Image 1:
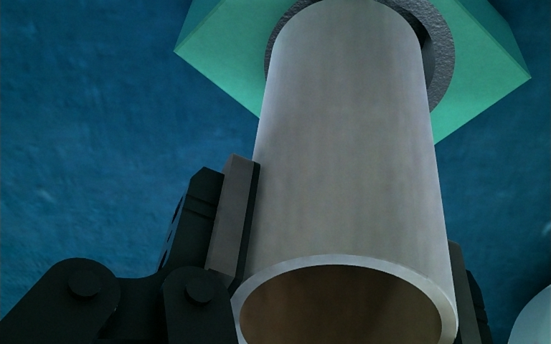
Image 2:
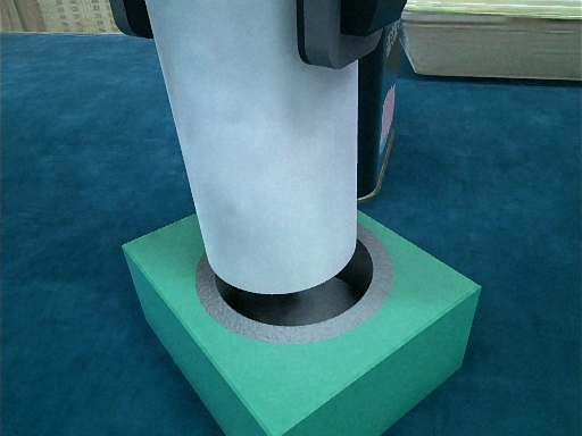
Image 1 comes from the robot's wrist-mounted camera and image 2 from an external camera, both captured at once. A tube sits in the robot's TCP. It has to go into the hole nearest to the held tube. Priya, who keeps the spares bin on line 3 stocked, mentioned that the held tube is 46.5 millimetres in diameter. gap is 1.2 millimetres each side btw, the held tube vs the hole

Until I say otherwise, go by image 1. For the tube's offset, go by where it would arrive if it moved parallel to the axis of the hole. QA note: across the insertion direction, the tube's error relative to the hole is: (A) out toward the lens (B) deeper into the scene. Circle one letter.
A

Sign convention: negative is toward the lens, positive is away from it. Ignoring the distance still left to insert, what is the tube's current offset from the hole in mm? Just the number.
-5.1

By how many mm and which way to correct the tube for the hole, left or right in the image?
4.0 mm right

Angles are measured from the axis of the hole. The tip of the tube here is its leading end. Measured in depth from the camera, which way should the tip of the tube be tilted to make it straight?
Away from the camera

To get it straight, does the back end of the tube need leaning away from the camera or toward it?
Toward the camera
